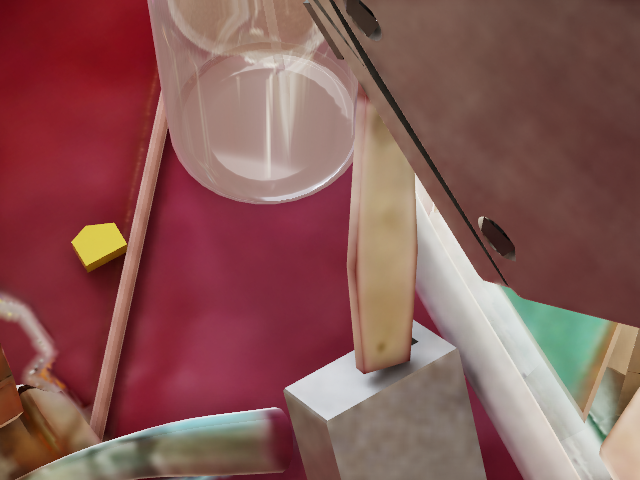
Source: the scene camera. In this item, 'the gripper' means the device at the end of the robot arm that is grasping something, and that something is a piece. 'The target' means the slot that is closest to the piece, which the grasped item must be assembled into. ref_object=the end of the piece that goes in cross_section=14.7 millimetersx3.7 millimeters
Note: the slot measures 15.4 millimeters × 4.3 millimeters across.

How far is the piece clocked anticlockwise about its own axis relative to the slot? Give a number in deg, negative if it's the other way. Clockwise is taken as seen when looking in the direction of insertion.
-3.3
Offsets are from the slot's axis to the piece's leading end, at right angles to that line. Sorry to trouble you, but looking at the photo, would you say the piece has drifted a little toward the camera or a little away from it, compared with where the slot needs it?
toward
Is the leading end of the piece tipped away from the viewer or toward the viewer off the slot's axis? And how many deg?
Toward, 6.1 deg
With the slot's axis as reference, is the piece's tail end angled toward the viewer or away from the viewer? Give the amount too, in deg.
Away, 6.1 deg
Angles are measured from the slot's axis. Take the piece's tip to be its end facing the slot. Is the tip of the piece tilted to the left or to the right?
The tip is tilted to the left.
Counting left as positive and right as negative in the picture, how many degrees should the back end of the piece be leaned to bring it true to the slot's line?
12.6°
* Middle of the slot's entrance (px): [387, 352]
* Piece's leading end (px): [383, 365]
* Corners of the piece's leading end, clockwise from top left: [355, 368], [402, 356], [410, 362], [363, 374]
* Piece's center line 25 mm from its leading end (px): [384, 267]
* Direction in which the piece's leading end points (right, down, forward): [0.00, 0.92, 0.40]
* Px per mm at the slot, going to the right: 4.3
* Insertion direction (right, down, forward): [0.21, 0.84, 0.50]
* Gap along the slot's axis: 1.3 mm
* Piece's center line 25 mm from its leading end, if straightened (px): [361, 275]
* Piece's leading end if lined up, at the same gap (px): [386, 348]
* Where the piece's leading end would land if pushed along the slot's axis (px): [384, 369]
